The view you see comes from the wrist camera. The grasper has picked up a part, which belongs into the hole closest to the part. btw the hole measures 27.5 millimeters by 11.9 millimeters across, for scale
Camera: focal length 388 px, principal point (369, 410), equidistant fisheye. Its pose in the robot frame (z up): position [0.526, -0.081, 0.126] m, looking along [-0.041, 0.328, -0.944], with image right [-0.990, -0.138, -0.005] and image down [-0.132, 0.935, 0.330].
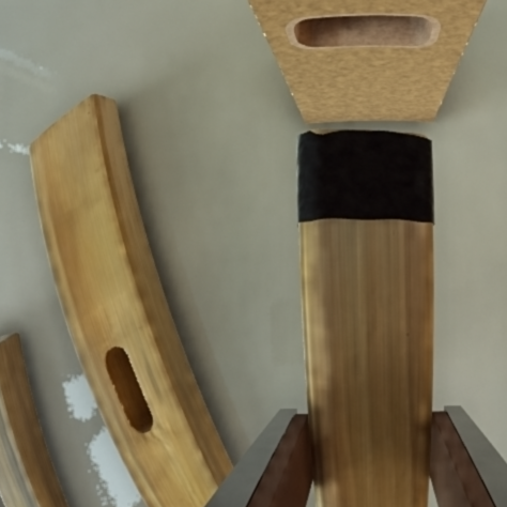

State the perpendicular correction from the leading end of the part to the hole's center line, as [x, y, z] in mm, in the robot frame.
[-0.1, 0.0, 4.2]
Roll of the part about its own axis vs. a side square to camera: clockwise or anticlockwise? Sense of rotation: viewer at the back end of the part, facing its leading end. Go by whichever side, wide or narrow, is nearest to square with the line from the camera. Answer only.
Clockwise
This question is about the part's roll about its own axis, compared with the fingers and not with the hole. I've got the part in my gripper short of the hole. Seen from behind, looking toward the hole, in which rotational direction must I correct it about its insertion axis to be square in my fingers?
Counter-clockwise
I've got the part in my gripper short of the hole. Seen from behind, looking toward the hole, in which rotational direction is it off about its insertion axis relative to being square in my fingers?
Clockwise
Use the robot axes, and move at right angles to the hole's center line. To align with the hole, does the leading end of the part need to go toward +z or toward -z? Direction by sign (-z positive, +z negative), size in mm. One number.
-4.2
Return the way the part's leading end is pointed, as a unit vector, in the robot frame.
[0.16, -0.99, -0.02]
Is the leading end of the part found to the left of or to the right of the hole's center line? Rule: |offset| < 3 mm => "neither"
neither
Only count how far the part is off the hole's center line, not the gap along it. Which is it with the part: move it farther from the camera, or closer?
Move it closer to the camera, 4.2 mm.
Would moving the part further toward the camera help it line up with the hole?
Yes
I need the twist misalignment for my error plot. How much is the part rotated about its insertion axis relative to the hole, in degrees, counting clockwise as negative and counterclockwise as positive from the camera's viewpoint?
-10°
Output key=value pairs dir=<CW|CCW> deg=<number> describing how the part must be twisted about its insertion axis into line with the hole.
dir=CCW deg=10
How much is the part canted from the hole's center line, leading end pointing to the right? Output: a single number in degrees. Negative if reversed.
0
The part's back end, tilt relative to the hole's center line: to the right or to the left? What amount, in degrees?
0°
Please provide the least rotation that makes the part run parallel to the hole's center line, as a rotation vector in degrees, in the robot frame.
[-1, 0, 0]
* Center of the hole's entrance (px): (363, 31)
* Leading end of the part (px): (364, 135)
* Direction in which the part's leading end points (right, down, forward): [-0.02, -0.95, -0.31]
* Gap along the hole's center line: 24.6 mm
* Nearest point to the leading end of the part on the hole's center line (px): (364, 128)
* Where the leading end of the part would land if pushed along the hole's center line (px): (363, 41)
